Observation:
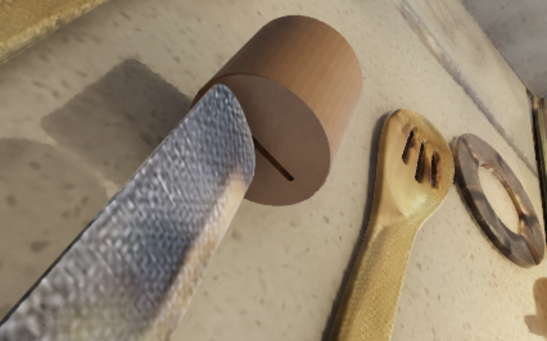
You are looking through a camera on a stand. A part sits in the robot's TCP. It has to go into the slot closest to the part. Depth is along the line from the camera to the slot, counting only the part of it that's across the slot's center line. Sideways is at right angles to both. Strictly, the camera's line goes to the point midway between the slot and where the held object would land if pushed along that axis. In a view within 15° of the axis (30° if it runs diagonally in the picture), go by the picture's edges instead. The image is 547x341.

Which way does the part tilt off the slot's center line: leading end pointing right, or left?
Left

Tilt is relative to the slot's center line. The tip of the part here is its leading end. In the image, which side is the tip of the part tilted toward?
Left

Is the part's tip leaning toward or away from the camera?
It's leaning away from the camera.

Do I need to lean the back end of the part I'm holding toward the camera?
No.
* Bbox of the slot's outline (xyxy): [221, 111, 293, 179]

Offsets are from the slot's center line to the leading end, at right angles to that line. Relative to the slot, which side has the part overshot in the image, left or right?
Left

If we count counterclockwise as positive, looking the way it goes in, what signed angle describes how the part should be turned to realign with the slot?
28°

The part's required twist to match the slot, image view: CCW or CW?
CCW
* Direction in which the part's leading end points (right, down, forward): [0.11, -0.68, 0.72]

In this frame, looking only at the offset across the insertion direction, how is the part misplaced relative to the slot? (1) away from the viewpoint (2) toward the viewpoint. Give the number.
2

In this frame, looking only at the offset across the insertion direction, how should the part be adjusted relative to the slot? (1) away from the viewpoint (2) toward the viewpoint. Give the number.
1
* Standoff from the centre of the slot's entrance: 3.4 mm
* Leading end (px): [243, 116]
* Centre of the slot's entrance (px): [259, 147]
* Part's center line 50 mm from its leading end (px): [175, 237]
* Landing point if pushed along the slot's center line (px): [248, 110]
